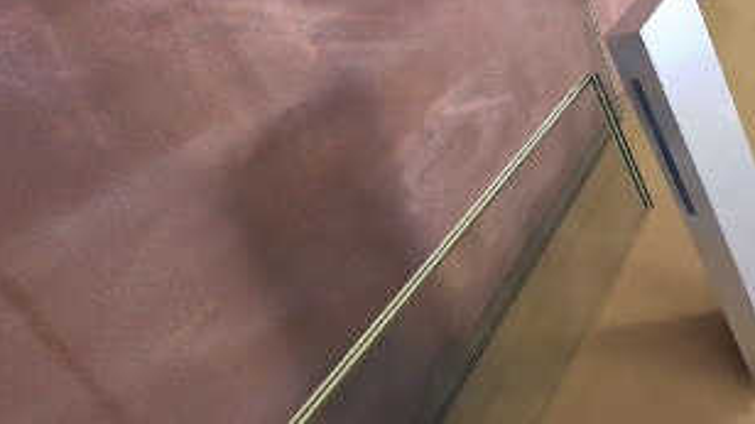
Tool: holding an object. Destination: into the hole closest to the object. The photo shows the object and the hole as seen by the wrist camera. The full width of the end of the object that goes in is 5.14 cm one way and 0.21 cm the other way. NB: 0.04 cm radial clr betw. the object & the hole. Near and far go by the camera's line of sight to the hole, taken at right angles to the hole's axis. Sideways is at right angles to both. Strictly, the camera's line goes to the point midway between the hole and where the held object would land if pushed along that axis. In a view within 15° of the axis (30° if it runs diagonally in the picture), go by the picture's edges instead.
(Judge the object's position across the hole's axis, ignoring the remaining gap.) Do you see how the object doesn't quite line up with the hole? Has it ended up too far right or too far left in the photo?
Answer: It's ended up too far left.
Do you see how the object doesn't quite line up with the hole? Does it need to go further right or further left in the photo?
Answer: It needs to go further right.
